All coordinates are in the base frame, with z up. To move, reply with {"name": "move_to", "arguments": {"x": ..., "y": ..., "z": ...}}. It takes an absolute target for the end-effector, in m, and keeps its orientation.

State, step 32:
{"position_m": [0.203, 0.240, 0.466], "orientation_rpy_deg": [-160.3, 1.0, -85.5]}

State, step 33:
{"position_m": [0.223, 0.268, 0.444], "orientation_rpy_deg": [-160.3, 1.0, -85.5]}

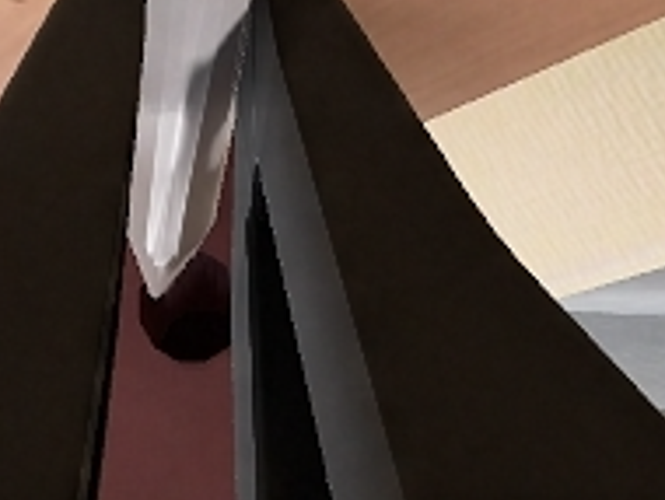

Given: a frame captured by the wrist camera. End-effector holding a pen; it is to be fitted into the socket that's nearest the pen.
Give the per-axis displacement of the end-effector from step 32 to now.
[0.020, 0.028, -0.022]
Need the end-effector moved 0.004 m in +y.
{"name": "move_to", "arguments": {"x": 0.223, "y": 0.272, "z": 0.444}}
